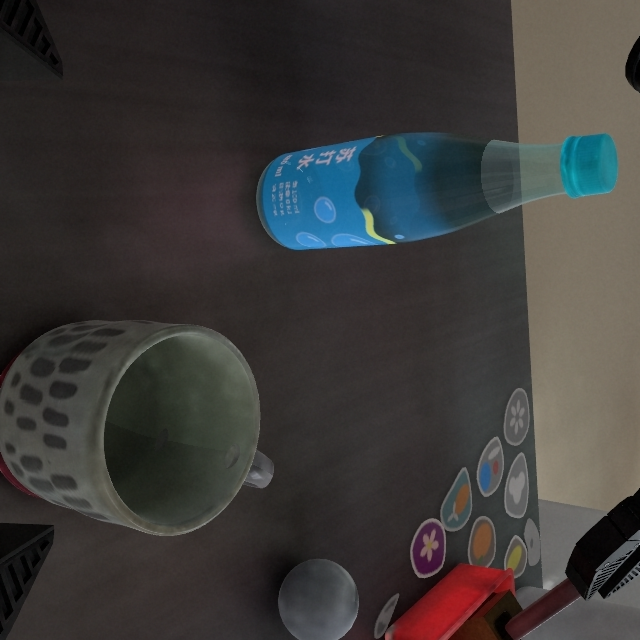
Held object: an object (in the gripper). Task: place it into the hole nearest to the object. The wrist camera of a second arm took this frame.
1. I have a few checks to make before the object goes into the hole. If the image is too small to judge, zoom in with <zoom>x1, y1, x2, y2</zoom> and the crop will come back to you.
<zoom>470, 540, 570, 640</zoom>
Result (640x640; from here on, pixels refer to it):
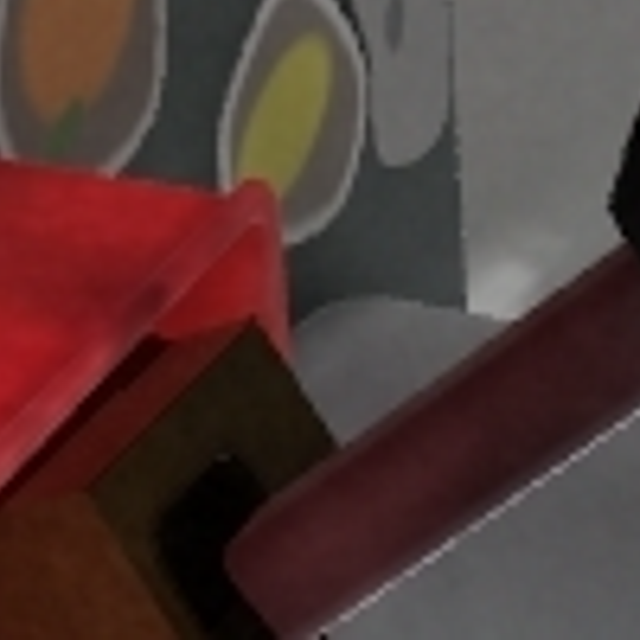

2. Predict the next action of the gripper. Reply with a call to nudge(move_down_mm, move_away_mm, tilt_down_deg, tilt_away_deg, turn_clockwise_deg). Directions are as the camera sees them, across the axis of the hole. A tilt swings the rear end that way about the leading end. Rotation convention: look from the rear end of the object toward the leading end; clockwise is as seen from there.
nudge(-4.7, -4.8, 15, -5, -1)
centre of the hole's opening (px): (230,549)
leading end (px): (284,574)
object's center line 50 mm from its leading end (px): (518,407)
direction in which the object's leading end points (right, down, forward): [-0.49, 0.68, 0.54]
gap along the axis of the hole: 4.1 mm
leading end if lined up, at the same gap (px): (249,544)
